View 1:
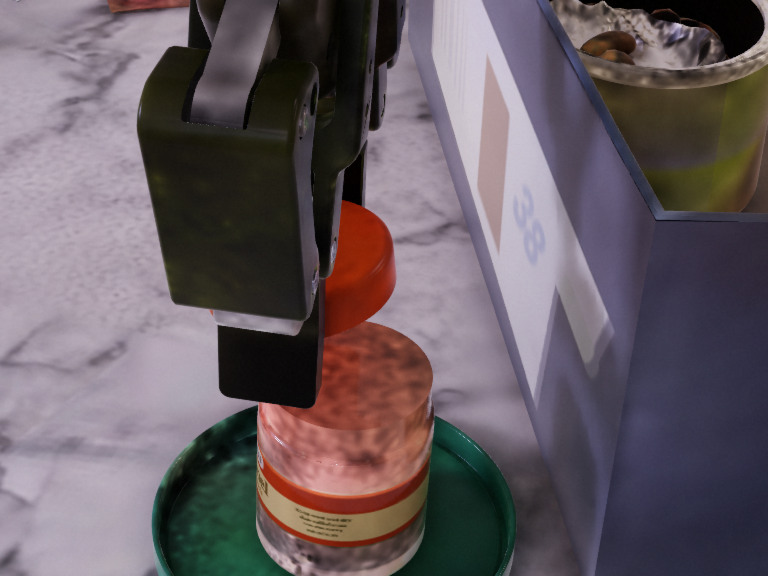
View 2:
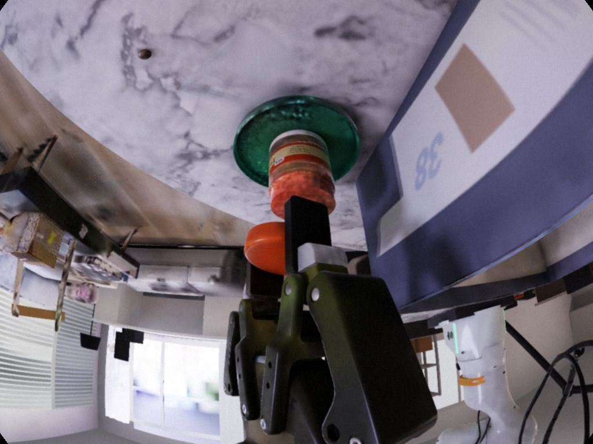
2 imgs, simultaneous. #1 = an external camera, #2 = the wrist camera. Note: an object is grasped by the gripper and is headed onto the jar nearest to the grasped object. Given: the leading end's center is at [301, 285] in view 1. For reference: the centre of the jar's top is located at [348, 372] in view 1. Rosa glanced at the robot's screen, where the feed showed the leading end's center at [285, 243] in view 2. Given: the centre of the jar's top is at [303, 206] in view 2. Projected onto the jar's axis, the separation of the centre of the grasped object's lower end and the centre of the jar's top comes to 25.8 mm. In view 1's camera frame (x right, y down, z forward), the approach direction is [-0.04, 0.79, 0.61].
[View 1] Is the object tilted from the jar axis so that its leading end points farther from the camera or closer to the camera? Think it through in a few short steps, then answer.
Leading end at [301, 285]
10 mm back along its center line: [295, 249]
If it were straight, that would be at [301, 249]
The difference has a component of 0.9 px farther from the camera
At about 2.69 px/mm, that's 0.9 / 2.69 = 0.3 mm
Its back end leans asin(0.3 / 10) = 2° that way, so its leading end points closer to the camera
So: closer

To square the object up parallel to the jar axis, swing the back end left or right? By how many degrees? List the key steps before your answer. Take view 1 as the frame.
Leading end at [301, 285]
10 mm back along its center line: [295, 249]
If it were straight, that would be at [301, 249]
The difference has a component of 6.8 px left
At about 4.52 px/mm, that's 6.8 / 4.52 = 1.5 mm
Its back end leans asin(1.5 / 10) = 9° that way, so its leading end points right
So: right, 9 deg

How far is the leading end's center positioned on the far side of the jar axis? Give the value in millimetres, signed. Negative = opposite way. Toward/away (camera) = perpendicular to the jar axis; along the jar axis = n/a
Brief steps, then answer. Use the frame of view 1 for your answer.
View 1: leading end at [301, 285], jar at [348, 372]
View 2: leading end at [285, 243], jar at [303, 206]
Let g be the gap along the axis, d the offset away from view 1's camera, and s the offset to the right in view 1
s ≈ -11.3 mm
In view 1 it looks 19.1 mm out along the axis: 0.76 g + 0.65 d + 0.01 s = 19.1
In view 2 it looks 19.6 mm out along the axis: 0.84 g - 0.5 d + 0.21 s = 19.6
Solving: g = 25.8 mm, d = -0.6 mm
So: -0.6
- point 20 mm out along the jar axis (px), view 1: [350, 305]
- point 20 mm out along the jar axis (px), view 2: [305, 236]
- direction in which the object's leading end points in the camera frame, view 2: [0.10, -0.82, 0.56]
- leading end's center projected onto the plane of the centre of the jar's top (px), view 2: [285, 204]
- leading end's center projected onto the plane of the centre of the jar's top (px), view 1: [300, 372]
